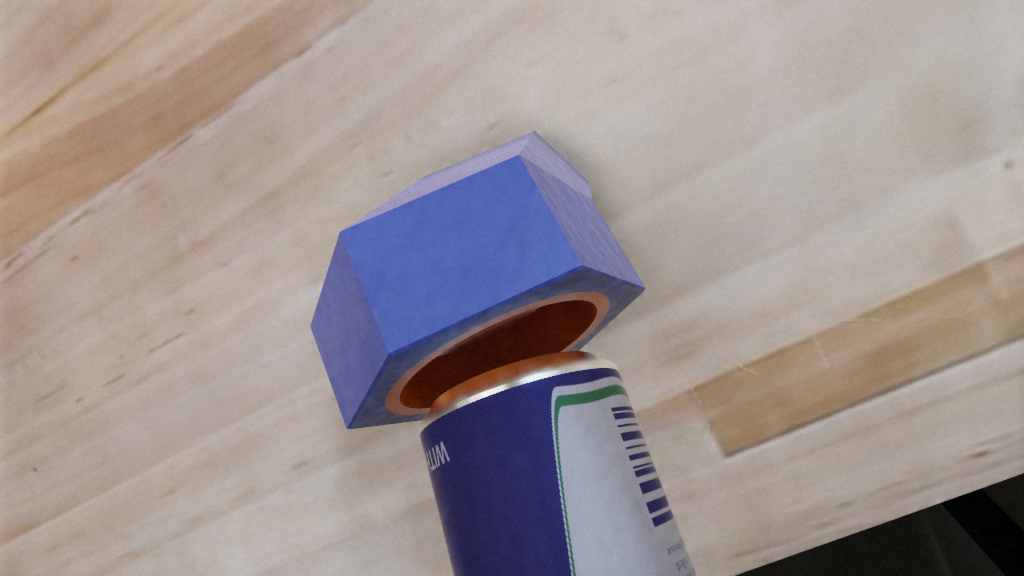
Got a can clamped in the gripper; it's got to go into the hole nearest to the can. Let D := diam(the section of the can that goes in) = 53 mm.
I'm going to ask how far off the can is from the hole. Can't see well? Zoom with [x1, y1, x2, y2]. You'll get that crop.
[280, 96, 760, 576]
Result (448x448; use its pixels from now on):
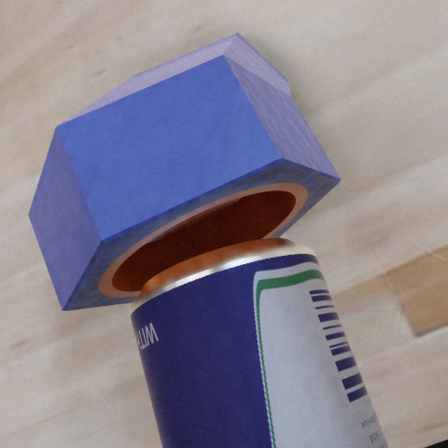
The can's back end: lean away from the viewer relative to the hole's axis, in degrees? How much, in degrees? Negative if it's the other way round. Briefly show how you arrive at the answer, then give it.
If it were straight, the can would be seen about 77° from end-on
It's seen about 78° from end-on
Its back end leans 78 - 77 = 1° away from the viewer, so its leading end points toward the viewer
Answer: 1
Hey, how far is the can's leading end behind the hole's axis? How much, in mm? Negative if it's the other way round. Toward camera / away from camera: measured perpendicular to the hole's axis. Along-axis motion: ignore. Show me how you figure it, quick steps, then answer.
Leading end at [218, 268], hole at [206, 244]
Gap along the axis ≈ 6.5 mm
Pushed straight in, it lands at [208, 247]
Its miss has a component of 3.3 px away from the viewer
Scale that way ≈ 0.93 px/mm
Offset = 3.3 / 0.93 = 3.5 mm
Answer: 3.5
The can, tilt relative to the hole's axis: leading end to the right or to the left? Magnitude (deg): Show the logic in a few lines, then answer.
Leading end at [218, 268]
30 mm back along its center line: [252, 377]
If it were straight, that would be at [267, 370]
The difference has a component of 16.6 px to the left
At about 3.86 px/mm, that's 16.6 / 3.86 = 4.3 mm
Its back end leans asin(4.3 / 30) = 8° that way, so its leading end points to the right
Answer: Right, 8°
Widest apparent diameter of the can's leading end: 164 px
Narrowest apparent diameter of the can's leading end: 35 px
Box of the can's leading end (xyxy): [138, 236, 295, 295]
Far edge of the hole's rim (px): [216, 265]
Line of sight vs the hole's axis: 75°
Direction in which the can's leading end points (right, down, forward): [-0.29, -0.89, 0.36]
